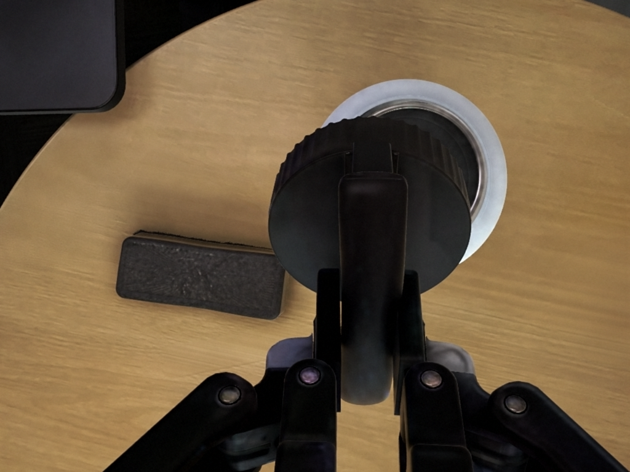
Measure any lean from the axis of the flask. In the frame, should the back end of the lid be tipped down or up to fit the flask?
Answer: up
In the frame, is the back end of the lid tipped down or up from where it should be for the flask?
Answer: down
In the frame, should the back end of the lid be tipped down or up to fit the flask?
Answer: up
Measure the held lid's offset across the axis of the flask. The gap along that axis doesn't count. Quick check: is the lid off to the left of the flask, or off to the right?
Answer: It's off to the left.
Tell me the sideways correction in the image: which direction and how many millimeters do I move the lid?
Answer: Right, 16.3 mm
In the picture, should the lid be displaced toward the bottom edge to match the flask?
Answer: No
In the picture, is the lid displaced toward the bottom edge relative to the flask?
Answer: Yes
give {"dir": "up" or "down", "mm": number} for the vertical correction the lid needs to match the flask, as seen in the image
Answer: {"dir": "up", "mm": 9.5}
